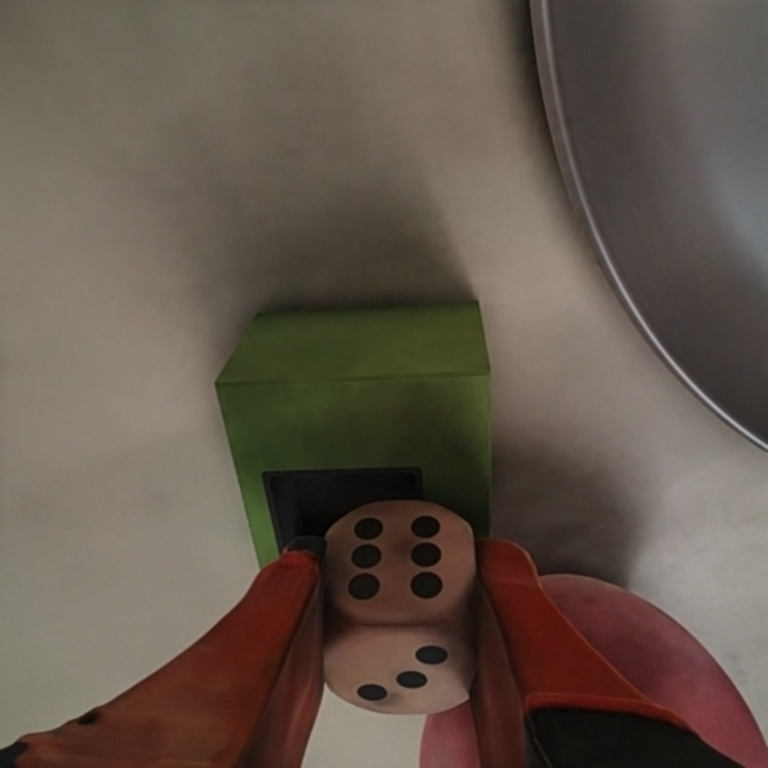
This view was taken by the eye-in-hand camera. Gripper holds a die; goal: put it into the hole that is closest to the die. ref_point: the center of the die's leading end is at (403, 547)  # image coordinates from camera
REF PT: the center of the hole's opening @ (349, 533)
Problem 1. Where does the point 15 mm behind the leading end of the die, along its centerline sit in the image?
(402, 611)
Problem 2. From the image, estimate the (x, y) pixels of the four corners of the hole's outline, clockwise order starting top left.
(267, 476), (415, 472), (424, 584), (291, 586)
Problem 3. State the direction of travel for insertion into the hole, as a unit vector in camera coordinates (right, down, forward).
[0.07, -0.49, 0.87]
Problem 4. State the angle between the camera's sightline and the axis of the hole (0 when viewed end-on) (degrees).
43
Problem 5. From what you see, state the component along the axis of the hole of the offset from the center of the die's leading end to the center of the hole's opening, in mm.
3.4
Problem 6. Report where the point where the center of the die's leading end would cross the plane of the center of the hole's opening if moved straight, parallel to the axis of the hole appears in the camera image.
(404, 536)
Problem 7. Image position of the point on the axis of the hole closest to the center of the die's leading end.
(347, 544)
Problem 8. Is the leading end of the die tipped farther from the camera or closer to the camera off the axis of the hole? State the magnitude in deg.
6 degrees closer
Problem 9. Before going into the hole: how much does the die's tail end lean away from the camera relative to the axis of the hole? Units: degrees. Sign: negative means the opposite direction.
6
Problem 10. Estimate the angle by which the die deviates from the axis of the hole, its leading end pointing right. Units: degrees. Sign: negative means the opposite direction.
-2
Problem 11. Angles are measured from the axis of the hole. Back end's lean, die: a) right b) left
a
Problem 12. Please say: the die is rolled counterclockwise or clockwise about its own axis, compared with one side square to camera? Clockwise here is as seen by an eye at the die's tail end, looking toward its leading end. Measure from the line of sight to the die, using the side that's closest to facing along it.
counterclockwise
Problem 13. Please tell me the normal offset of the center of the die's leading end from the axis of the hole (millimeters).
11.5
